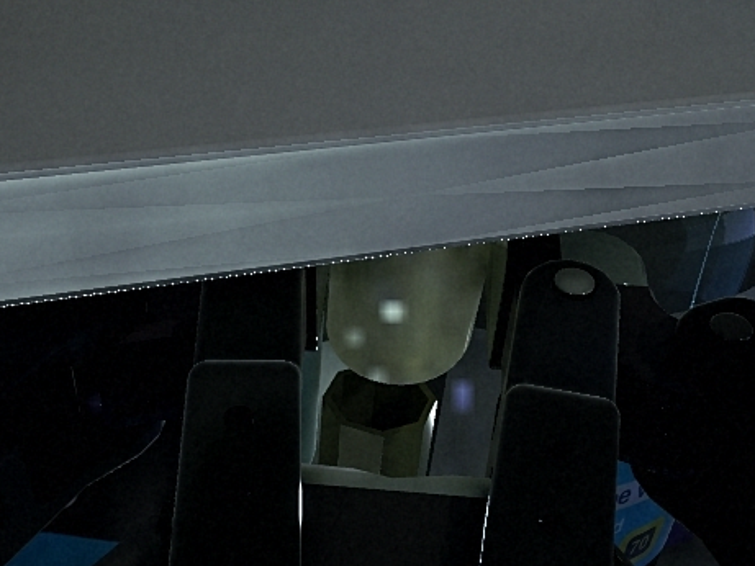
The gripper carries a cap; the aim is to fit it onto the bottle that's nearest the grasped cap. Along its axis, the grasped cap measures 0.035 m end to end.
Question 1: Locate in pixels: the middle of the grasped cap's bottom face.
(398, 330)
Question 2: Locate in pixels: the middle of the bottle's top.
(379, 398)
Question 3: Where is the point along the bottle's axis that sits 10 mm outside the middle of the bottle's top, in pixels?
(384, 355)
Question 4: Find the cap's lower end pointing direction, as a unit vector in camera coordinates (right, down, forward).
[-0.04, 0.60, 0.80]
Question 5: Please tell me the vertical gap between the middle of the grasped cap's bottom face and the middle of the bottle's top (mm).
16.0 mm
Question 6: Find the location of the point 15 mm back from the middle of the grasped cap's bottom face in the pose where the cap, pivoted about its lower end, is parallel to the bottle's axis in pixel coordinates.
(406, 256)
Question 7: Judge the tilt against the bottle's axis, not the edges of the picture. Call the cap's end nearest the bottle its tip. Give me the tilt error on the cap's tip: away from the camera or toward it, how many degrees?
Away from the camera, 14°
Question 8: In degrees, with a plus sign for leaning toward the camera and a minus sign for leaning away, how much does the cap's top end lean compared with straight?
+14°
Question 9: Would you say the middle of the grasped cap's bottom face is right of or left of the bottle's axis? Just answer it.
right
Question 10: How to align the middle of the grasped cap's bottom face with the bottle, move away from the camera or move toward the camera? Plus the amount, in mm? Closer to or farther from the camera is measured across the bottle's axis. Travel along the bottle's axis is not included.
away, 0.3 mm
